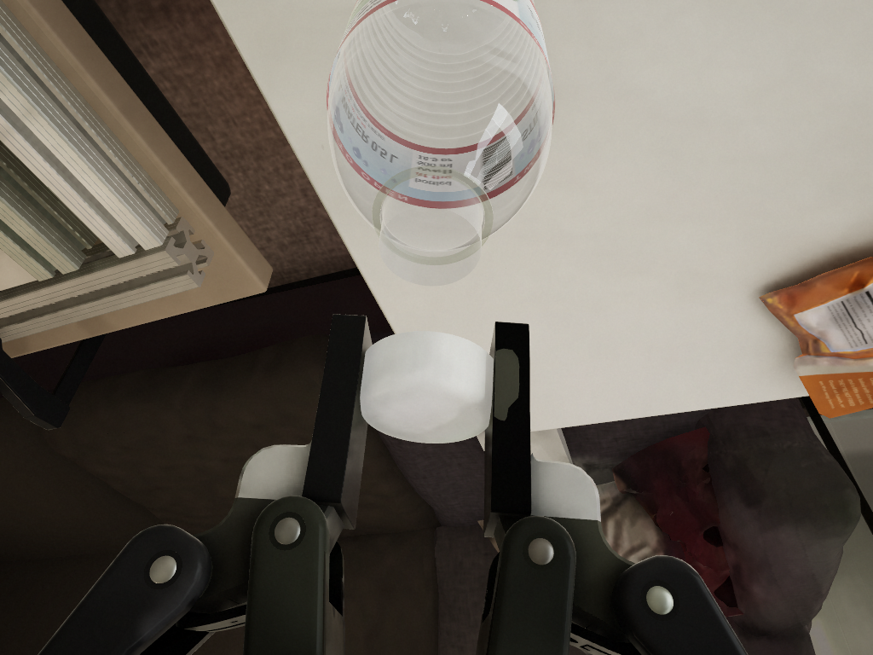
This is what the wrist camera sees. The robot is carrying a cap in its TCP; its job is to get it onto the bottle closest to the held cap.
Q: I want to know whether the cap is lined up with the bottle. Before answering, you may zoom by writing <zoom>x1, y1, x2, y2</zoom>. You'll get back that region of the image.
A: <zoom>270, 100, 600, 430</zoom>
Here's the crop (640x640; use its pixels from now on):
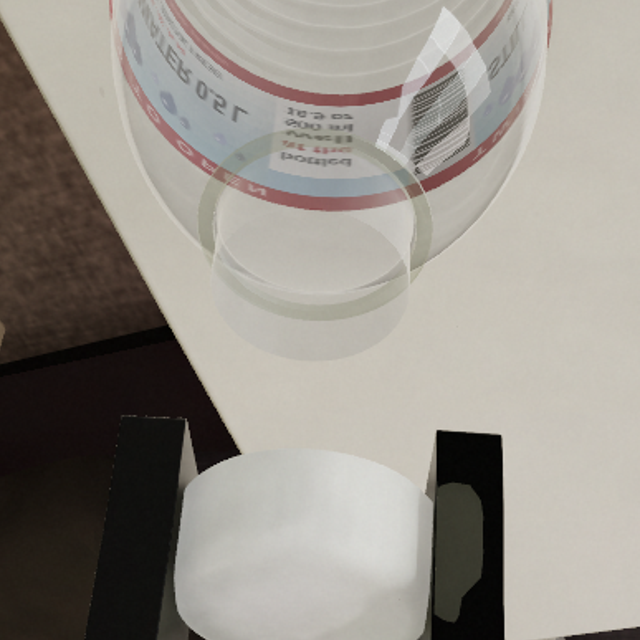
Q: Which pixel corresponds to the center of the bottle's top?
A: [310, 289]
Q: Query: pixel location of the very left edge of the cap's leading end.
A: [179, 508]
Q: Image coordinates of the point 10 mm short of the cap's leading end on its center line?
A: [302, 602]
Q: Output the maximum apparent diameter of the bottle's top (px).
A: 201
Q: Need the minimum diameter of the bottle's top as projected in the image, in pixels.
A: 152
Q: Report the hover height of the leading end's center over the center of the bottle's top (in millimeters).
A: 22
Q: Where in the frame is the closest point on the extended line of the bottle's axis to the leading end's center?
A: [298, 431]
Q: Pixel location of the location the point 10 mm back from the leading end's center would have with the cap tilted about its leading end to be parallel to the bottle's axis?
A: [304, 596]
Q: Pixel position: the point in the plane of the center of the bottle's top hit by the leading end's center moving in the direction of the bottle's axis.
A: [318, 379]
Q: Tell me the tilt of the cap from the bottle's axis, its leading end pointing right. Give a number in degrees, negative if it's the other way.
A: 1
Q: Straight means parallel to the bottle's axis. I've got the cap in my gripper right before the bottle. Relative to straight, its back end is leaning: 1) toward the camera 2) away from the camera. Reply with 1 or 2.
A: 2
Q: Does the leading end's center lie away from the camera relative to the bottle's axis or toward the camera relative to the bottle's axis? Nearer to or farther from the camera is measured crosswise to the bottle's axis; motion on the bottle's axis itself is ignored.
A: away
